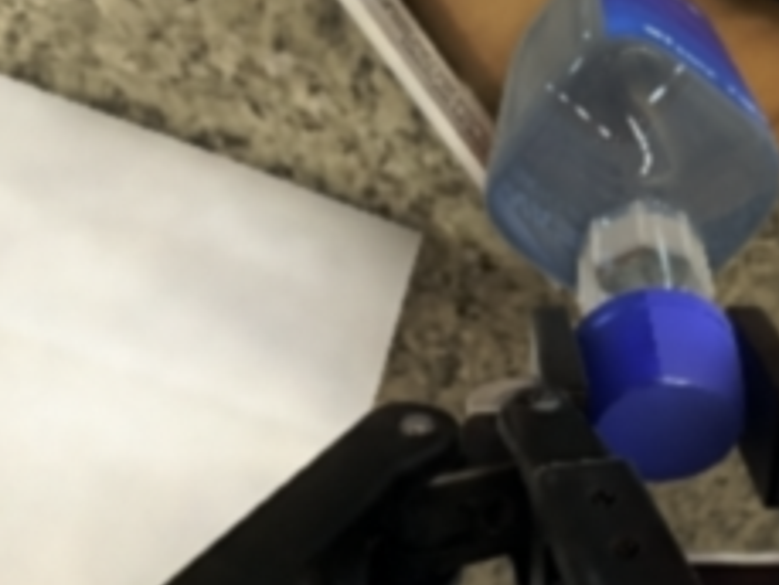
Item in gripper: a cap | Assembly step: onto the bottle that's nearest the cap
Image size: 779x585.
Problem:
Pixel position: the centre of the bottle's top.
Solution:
(645, 298)
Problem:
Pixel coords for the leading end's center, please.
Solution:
(648, 349)
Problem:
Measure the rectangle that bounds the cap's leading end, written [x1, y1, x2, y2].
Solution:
[566, 284, 731, 406]
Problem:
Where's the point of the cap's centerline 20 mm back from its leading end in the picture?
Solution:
(665, 428)
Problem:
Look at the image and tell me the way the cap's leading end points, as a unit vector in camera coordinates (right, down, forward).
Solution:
[-0.01, -0.62, 0.79]
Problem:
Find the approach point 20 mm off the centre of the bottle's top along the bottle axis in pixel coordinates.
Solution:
(651, 359)
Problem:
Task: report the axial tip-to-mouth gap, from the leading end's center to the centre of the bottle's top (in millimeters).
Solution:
6.5 mm
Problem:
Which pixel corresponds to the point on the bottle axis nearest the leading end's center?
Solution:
(647, 316)
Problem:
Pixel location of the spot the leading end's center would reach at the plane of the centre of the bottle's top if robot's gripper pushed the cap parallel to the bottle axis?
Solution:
(646, 330)
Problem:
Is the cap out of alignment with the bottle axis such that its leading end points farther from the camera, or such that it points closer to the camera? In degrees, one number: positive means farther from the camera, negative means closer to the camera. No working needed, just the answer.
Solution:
-9
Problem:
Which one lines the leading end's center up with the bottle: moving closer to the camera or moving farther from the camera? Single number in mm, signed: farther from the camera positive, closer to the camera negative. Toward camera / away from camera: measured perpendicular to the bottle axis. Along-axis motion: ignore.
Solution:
-7.4
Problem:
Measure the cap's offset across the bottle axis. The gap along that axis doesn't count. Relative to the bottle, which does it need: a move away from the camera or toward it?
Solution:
toward
